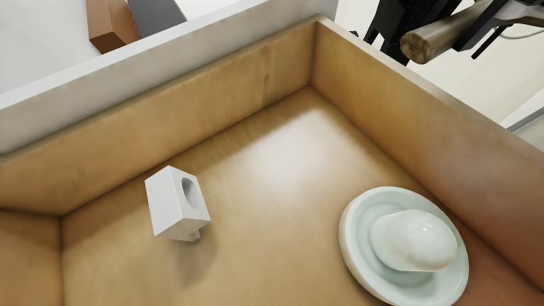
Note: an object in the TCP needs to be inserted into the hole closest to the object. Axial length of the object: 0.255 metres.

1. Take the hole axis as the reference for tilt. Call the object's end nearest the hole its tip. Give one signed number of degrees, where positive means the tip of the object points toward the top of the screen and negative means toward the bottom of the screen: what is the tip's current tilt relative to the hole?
7.1
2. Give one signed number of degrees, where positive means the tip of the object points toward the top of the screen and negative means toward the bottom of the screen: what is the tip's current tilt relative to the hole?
7.1
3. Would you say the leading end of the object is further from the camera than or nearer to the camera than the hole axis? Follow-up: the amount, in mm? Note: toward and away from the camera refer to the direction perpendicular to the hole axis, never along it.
further, 2.4 mm
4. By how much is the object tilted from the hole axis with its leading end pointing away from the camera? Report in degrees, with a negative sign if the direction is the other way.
-3.0
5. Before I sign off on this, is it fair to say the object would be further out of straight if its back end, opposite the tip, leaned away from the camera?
Yes
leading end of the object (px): (413, 49)
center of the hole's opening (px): (191, 193)
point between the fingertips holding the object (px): (443, 39)
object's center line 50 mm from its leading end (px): (464, 25)
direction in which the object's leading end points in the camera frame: [-0.90, 0.43, -0.02]
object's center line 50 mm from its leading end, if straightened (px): (464, 16)
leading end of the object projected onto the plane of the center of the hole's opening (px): (191, 190)
